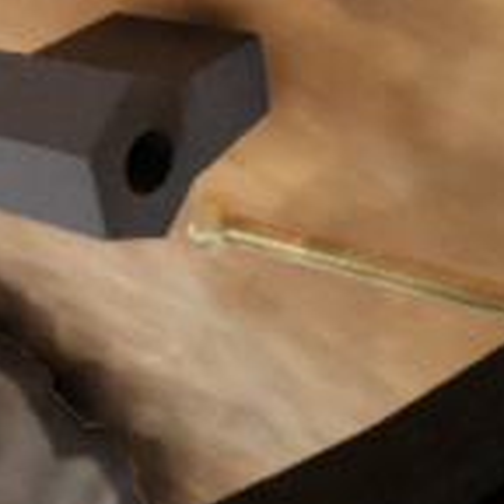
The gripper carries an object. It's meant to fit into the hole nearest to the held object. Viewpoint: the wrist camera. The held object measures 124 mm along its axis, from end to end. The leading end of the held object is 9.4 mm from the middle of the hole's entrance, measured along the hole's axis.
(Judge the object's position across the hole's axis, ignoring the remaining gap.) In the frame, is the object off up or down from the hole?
down
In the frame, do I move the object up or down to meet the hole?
up
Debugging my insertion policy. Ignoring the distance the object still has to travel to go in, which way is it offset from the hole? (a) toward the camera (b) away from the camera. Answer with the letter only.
b
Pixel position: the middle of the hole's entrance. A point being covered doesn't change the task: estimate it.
[150, 161]
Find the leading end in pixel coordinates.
[205, 221]
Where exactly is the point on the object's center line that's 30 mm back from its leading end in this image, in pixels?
[415, 275]
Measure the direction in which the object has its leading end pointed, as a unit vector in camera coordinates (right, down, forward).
[-0.84, -0.24, 0.49]
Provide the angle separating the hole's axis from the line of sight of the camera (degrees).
52°
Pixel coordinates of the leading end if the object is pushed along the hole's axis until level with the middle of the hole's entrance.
[149, 206]
